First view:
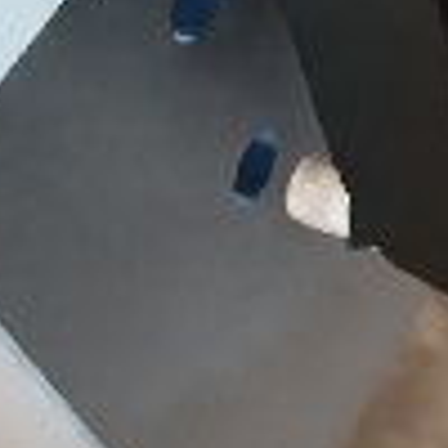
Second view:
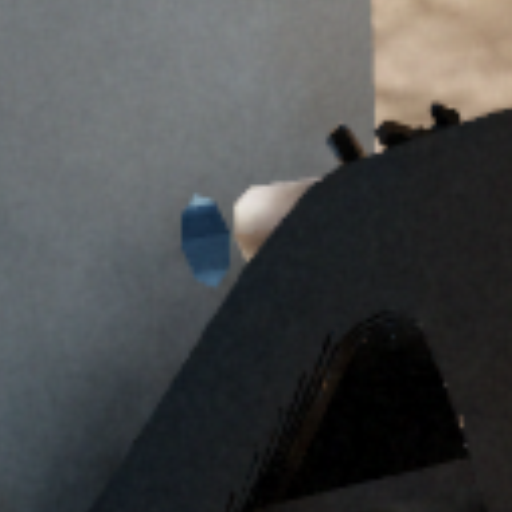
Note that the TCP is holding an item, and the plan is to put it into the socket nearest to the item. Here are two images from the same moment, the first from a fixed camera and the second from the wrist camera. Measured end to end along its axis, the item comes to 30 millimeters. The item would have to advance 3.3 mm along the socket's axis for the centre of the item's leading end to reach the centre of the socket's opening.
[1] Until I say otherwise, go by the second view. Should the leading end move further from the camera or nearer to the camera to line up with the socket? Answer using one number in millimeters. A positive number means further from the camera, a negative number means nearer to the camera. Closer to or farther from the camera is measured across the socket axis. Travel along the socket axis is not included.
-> 0.1

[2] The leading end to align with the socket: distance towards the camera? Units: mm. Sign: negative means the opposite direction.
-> -0.1

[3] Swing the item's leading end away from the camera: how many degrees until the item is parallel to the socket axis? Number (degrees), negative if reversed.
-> -3
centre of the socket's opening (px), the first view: (256, 167)

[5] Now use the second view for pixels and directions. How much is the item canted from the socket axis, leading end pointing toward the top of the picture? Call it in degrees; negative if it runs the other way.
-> 2
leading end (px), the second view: (252, 227)
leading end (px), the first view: (300, 185)
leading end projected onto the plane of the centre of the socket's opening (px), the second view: (204, 236)
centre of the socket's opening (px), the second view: (206, 240)
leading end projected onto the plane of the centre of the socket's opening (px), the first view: (257, 167)
